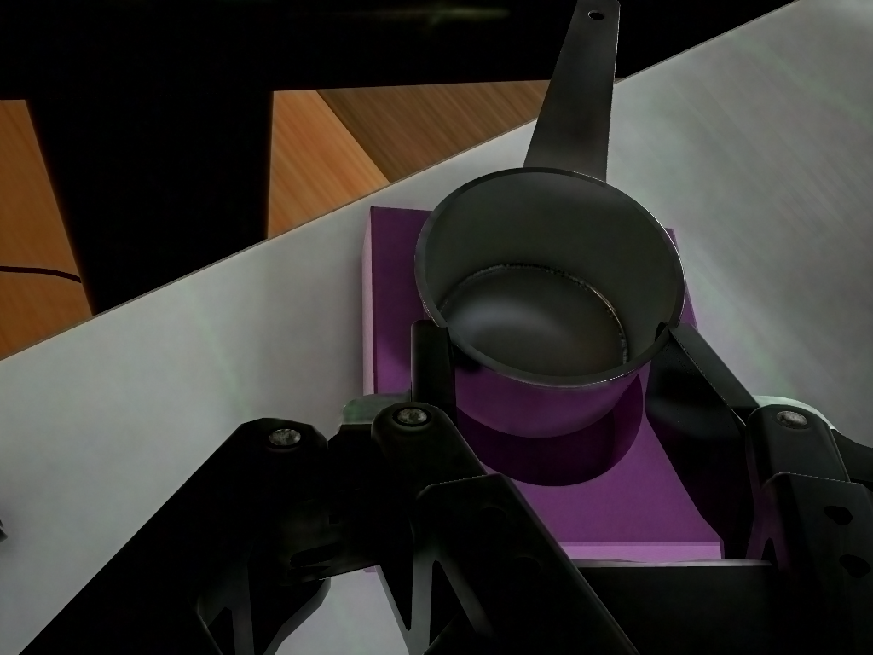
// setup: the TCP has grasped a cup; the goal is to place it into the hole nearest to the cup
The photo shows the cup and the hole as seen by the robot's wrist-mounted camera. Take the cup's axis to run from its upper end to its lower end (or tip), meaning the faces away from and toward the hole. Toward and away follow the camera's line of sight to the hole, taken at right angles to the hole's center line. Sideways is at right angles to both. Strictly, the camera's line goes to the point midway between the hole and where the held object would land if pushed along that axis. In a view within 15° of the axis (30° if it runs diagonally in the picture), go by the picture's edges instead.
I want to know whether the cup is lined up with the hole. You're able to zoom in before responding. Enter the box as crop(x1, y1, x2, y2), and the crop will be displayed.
crop(360, 220, 750, 610)
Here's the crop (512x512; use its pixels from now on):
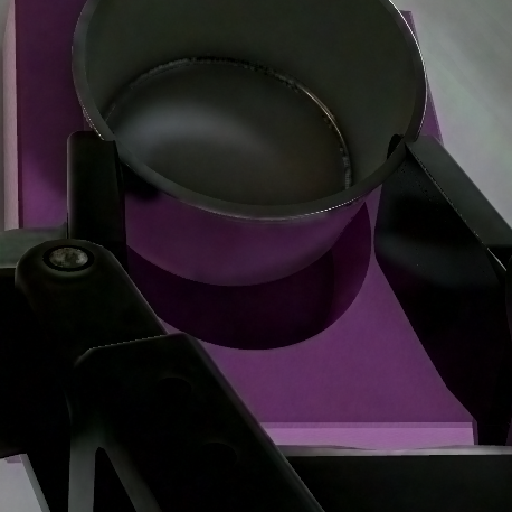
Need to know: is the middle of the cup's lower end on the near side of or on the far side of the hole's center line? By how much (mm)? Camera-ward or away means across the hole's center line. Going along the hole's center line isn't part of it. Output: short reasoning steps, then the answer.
Lower end at (220, 166), hole at (235, 211)
Gap along the axis ≈ 8.1 mm
Pushed straight in, it lands at (208, 187)
Its miss has a component of 6.8 px to the far side
Scale that way ≈ 4.61 px/mm
Offset = 6.8 / 4.61 = 1.5 mm
Answer: 1.5 mm to the far side
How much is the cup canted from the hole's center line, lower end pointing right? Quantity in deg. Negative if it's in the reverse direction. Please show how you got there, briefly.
Lower end at (220, 166)
30 mm back along its center line: (249, 64)
If it were straight, that would be at (274, 72)
The difference has a component of 25.9 px left
At about 6.49 px/mm, that's 25.9 / 6.49 = 4.0 mm
Its upper end leans asin(4.0 / 30) = 8° that way, so its lower end points right
Answer: 8
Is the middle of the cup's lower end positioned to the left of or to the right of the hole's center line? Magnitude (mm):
6.5 mm left
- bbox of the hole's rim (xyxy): [94, 90, 371, 349]
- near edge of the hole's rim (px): (168, 324)
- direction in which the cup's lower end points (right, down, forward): [-0.05, 0.55, 0.84]
